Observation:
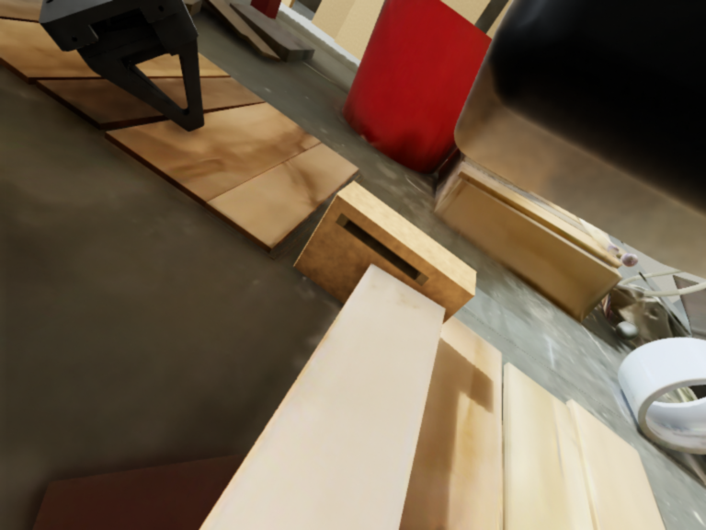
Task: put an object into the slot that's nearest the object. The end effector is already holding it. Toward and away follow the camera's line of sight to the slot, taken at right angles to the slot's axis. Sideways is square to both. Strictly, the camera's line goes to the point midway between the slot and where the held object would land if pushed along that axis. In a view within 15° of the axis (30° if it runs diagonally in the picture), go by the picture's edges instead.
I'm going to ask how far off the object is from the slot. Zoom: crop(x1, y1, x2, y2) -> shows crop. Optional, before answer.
crop(250, 140, 640, 530)
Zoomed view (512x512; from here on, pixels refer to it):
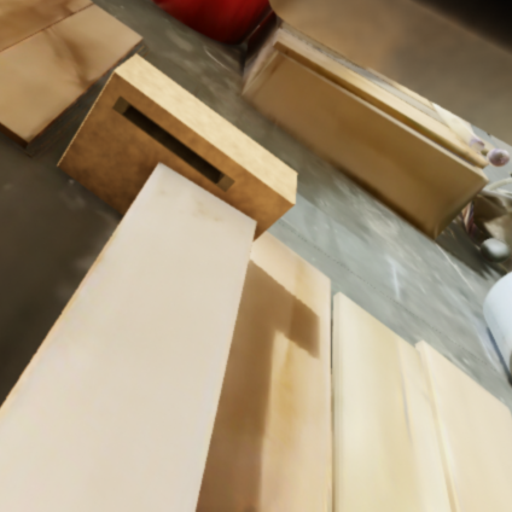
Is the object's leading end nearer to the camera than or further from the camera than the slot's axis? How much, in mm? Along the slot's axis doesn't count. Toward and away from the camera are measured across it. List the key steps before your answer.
Leading end at (205, 194), slot at (173, 144)
Gap along the axis ≈ 1.7 mm
Pushed straight in, it lands at (206, 192)
Its miss has a component of 28.6 px further from the camera
Scale that way ≈ 1.85 px/mm
Offset = 28.6 / 1.85 = 15.5 mm
=> further, 15.5 mm
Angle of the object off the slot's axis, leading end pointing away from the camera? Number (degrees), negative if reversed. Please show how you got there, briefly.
If it were straight, the object would be seen about 33° from end-on
It's seen about 32° from end-on
Its tail end leans 33 - 32 = 1° nearer to the camera, so its leading end points further from the camera
=> 1
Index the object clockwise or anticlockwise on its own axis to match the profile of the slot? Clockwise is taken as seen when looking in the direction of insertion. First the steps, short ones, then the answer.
Across its leading end, its midline runs from (157, 165) to (254, 224)
Matched to the slot, that would run from (160, 160) to (250, 228)
So it's rolled about 7° anticlockwise
=> clockwise
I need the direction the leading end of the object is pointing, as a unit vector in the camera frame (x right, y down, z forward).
[0.33, -0.43, 0.84]
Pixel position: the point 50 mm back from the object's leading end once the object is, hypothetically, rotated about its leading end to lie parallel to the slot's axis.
(178, 260)
